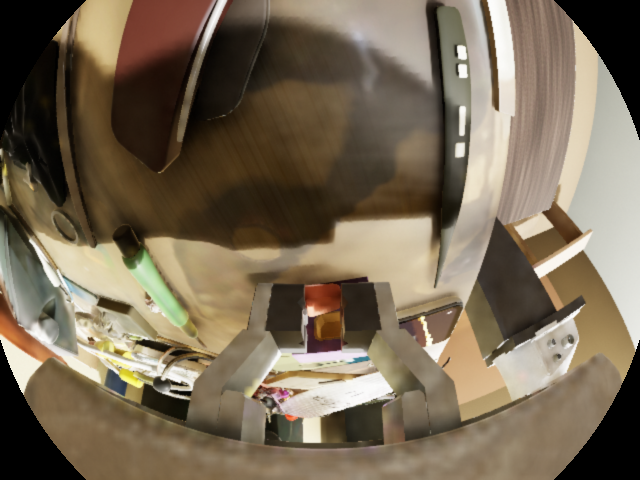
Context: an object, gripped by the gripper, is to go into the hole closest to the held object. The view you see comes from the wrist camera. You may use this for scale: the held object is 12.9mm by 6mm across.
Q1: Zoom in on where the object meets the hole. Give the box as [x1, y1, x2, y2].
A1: [280, 260, 400, 380]
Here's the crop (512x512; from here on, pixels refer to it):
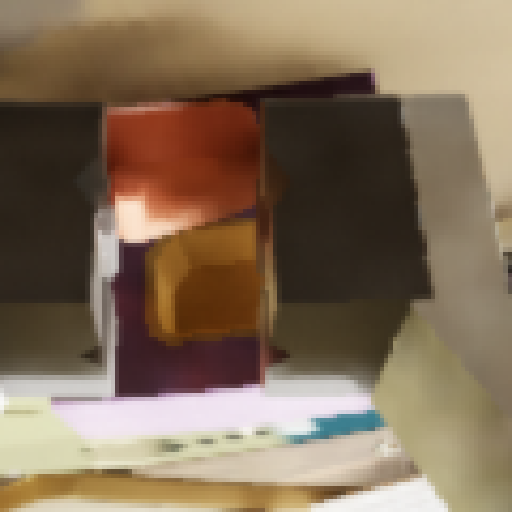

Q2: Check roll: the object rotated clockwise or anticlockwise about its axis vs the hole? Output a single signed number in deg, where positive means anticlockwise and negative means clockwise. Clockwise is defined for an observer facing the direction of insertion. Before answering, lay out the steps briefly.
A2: Across its leading end, its midline runs from [113, 222] to [256, 180]
Matched to the hole, that would run from [111, 207] to [260, 195]
So it's rolled about 13° anticlockwise
=> 13

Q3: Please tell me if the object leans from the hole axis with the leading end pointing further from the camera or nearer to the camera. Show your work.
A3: Leading end at [185, 201]
10 mm back along its center line: [174, 145]
If it were straight, that would be at [160, 139]
The difference has a component of 9.9 px nearer to the camera
At about 11.11 px/mm, that's 9.9 / 11.11 = 0.9 mm
Its tail end leans asin(0.9 / 10) = 5° that way, so its leading end points further from the camera
=> Further

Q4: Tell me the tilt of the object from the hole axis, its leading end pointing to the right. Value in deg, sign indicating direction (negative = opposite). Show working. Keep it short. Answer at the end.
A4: Leading end at [185, 201]
10 mm back along its center line: [174, 145]
If it were straight, that would be at [160, 139]
The difference has a component of 11.7 px to the right
At about 13.44 px/mm, that's 11.7 / 13.44 = 0.9 mm
Its tail end leans asin(0.9 / 10) = 5° that way, so its leading end points to the left
=> -5

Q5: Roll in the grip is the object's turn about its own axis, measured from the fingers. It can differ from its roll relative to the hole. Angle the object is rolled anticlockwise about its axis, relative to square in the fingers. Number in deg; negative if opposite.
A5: 16
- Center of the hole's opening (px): [248, 274]
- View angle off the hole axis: 25 degrees
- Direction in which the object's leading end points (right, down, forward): [0.09, 0.66, 0.74]
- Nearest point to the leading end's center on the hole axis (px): [220, 194]
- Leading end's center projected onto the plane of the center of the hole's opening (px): [217, 281]
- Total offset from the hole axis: 3.0 mm
